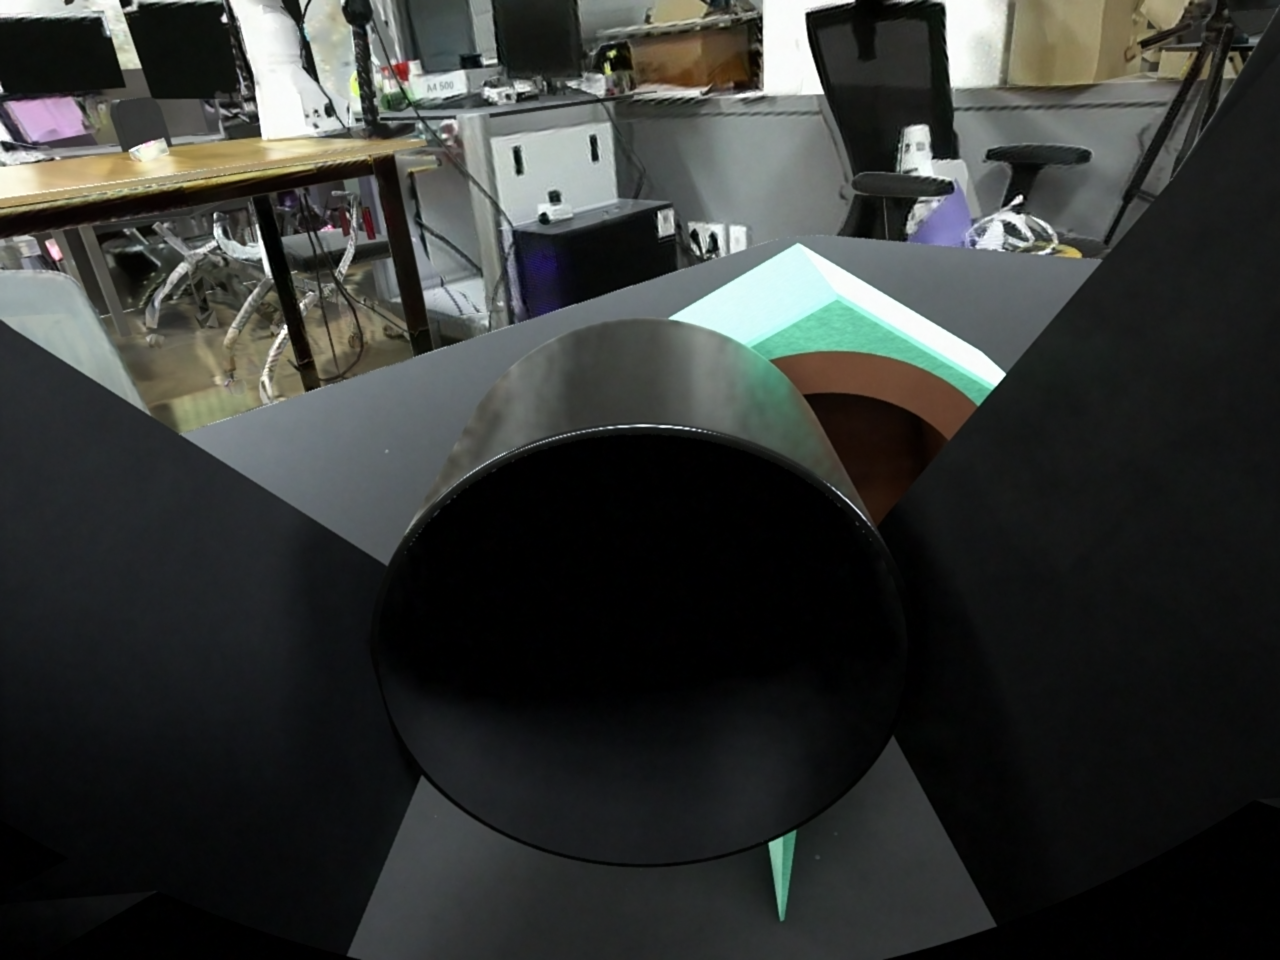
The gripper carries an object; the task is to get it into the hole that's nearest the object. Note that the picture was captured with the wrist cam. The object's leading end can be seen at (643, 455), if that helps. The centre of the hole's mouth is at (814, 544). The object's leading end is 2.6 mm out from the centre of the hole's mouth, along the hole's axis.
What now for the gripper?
Shift the object 24 mm to the right and 23 mm further from the camera. Then guide it straight in.
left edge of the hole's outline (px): (655, 571)
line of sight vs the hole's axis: 33 deg
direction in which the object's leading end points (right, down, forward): [0.01, -0.43, 0.90]
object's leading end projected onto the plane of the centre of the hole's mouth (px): (643, 448)
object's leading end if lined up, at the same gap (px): (817, 552)
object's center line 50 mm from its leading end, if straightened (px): (639, 667)
